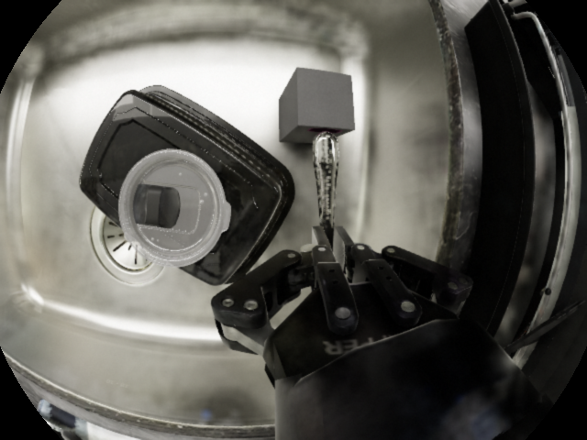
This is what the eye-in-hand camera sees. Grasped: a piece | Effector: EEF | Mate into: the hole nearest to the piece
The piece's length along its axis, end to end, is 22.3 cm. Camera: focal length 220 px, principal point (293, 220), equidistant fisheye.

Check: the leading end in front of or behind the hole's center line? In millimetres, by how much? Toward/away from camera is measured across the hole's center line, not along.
Can't tell exactly from this view: somewhere between 8.0 mm in front and 8.0 mm behind. A closer look or another angle would help.
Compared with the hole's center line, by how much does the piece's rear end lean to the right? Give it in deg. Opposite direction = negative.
1
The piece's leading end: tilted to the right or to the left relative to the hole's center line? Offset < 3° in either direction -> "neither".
neither
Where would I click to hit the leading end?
(325, 131)
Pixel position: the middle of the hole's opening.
(325, 130)
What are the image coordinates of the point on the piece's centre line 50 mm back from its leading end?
(327, 196)
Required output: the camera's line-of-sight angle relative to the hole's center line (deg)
78°
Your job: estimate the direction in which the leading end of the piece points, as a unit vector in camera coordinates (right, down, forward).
[-0.03, -0.98, -0.20]
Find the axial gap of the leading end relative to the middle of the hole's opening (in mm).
1.7 mm
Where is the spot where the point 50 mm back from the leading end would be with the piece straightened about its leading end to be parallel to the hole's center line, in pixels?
(326, 196)
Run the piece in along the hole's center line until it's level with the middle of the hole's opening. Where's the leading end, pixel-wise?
(325, 129)
